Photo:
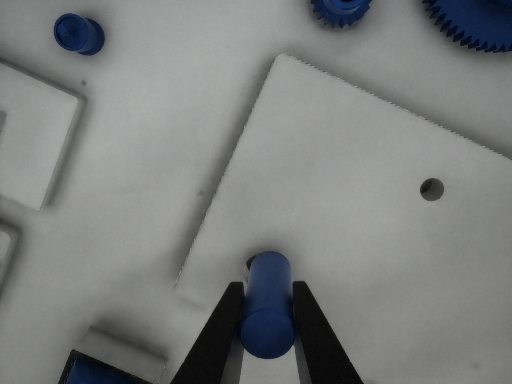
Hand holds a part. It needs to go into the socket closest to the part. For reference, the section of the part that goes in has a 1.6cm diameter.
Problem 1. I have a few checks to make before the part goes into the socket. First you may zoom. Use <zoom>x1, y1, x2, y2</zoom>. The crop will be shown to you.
<zoom>210, 210, 360, 360</zoom>
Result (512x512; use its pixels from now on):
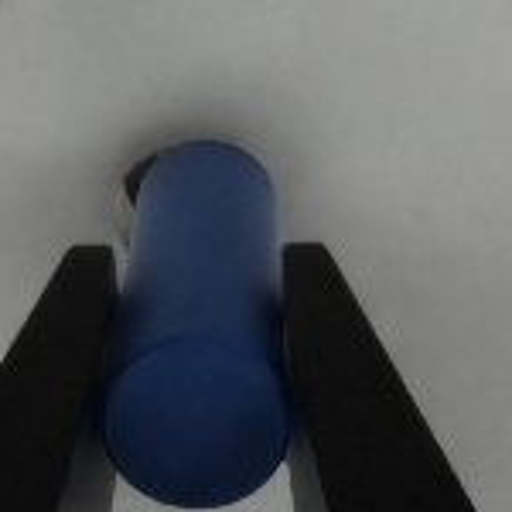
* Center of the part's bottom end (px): [207, 204]
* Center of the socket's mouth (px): [184, 214]
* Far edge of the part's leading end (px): [203, 269]
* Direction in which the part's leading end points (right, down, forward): [0.05, -0.19, 0.98]
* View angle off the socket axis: 22 degrees
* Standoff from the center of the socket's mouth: 6 mm
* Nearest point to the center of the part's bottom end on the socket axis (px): [183, 232]
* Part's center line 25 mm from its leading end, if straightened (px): [203, 298]
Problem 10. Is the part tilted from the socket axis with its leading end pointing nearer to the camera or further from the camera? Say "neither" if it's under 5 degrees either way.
neither
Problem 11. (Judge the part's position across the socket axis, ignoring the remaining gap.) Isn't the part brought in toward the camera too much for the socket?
Yes
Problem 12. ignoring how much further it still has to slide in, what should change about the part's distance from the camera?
make it farther
